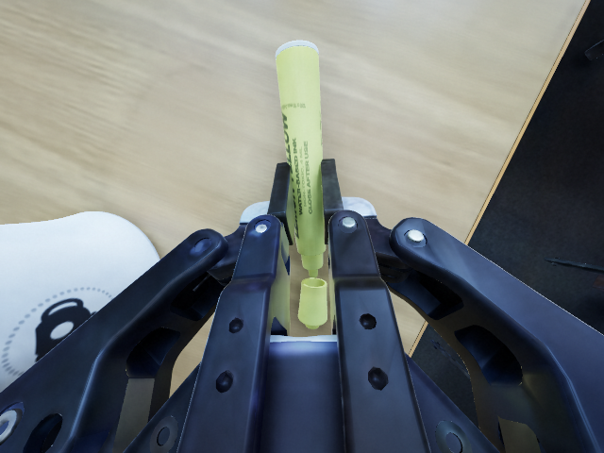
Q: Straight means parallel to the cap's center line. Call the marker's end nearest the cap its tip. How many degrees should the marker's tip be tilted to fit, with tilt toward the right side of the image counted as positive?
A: -6°

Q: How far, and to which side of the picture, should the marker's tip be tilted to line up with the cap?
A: 6° to the left

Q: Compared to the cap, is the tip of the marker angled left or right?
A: Right.

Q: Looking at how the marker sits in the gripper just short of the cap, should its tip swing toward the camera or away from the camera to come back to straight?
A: Its tip should swing 13° toward the camera.

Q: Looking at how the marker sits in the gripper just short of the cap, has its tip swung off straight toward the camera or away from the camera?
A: Its tip has swung 13° away from the camera.

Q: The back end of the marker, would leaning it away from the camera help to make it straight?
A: Yes

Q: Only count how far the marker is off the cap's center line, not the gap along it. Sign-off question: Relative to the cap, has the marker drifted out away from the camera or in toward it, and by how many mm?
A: In toward the camera, 2.9 mm

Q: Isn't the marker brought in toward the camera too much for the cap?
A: Yes
